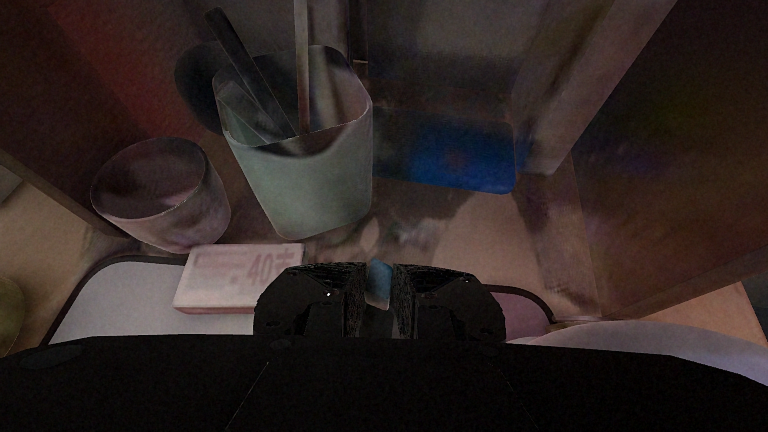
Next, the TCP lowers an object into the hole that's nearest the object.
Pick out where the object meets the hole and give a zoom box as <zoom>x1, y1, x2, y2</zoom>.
<zoom>290, 240, 450, 400</zoom>
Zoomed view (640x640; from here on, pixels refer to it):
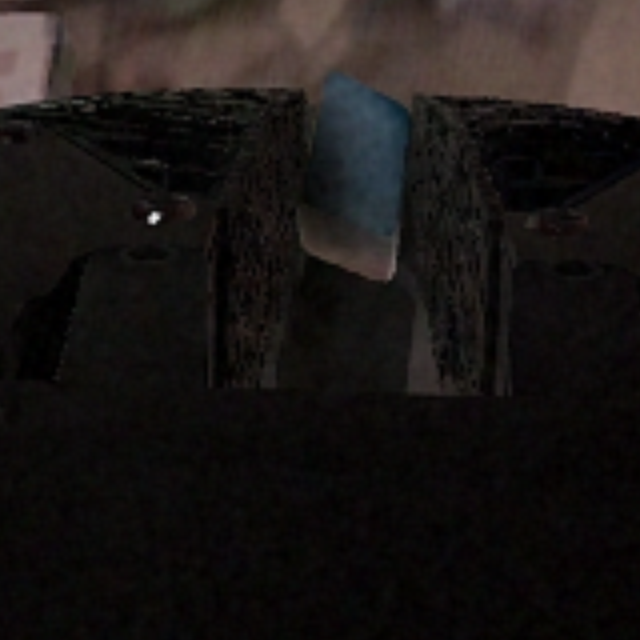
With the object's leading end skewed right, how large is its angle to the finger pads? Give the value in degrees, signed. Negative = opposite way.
0
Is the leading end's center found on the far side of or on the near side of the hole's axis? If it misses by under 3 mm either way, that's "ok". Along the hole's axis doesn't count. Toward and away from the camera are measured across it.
Far side
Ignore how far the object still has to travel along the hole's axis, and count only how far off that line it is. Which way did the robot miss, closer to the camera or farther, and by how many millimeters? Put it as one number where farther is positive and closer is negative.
+14.1 mm
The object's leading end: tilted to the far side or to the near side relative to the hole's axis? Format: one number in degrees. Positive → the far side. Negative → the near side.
-4
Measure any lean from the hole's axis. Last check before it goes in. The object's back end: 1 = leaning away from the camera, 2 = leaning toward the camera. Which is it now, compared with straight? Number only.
1
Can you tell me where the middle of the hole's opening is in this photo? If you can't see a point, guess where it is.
(351, 326)
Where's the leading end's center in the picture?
(357, 202)
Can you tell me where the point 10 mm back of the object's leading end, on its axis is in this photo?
(358, 169)
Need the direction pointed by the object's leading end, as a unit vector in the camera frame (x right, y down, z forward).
[-0.03, 0.59, 0.81]
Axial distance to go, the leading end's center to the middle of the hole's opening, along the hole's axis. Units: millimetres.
Can't tell exactly from nearly end-on: roughly 0 to 14 mm. A side view would help.
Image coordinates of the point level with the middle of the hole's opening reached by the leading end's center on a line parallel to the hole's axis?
(356, 217)
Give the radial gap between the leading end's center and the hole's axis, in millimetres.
14.1
